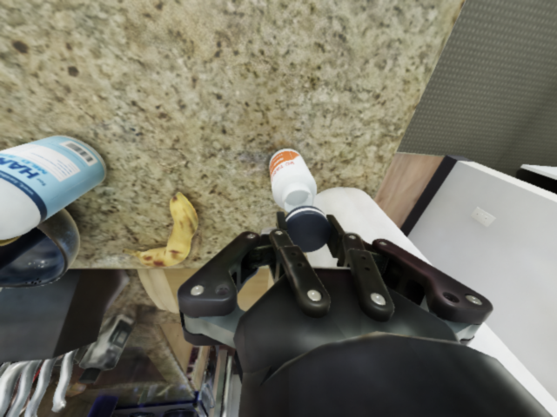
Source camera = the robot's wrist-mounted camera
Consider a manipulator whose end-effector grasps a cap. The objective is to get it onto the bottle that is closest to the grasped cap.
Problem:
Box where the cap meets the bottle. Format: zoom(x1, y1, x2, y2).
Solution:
zoom(250, 140, 350, 240)
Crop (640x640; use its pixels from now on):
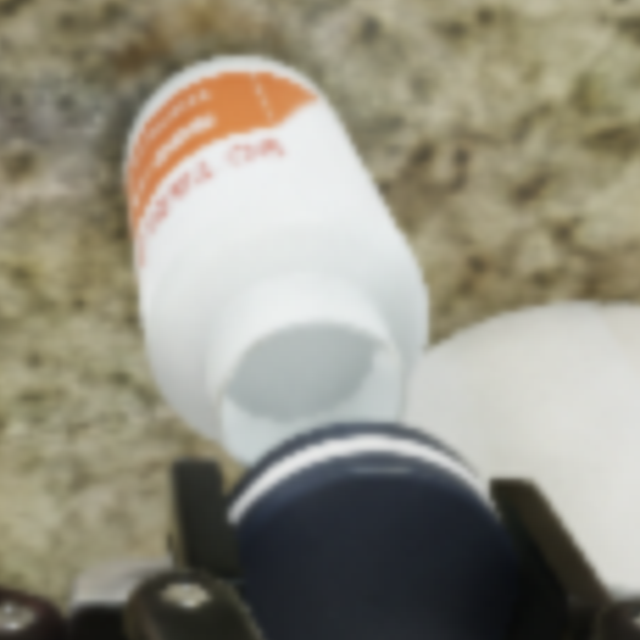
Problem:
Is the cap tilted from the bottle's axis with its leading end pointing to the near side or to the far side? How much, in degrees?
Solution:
Far side, 10°
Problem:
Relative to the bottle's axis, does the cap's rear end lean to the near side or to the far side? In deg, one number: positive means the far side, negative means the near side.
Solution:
-10
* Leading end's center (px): (353, 547)
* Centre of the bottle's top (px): (311, 405)
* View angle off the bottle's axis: 35°
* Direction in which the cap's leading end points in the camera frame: [-0.02, -0.44, 0.90]
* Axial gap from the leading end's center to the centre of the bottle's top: 0.0332 m
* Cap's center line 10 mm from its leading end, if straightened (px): (368, 595)
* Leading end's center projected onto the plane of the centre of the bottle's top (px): (311, 416)
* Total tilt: 10°
